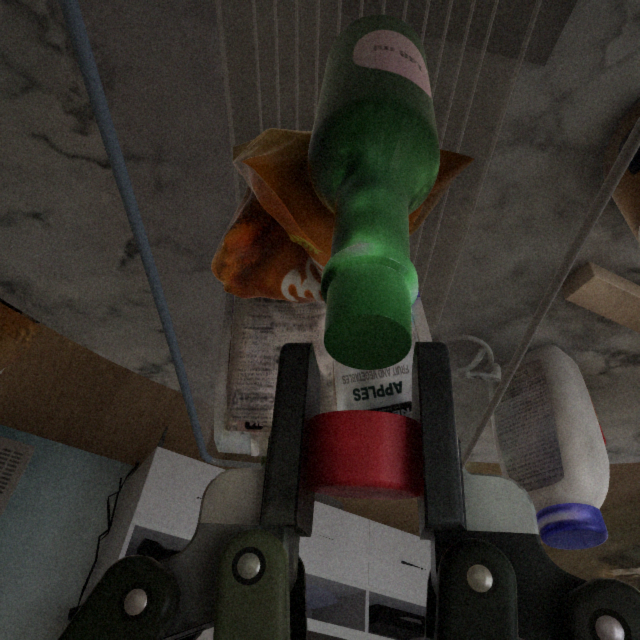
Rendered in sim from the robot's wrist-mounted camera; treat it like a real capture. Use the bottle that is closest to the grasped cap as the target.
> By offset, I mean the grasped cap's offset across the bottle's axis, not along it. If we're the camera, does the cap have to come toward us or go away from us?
toward us
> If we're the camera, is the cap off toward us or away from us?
away from us
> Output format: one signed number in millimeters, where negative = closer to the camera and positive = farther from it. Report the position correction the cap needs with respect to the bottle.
-2.3
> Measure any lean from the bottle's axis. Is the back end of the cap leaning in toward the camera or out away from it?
away
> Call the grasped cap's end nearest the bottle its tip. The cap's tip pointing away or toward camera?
toward
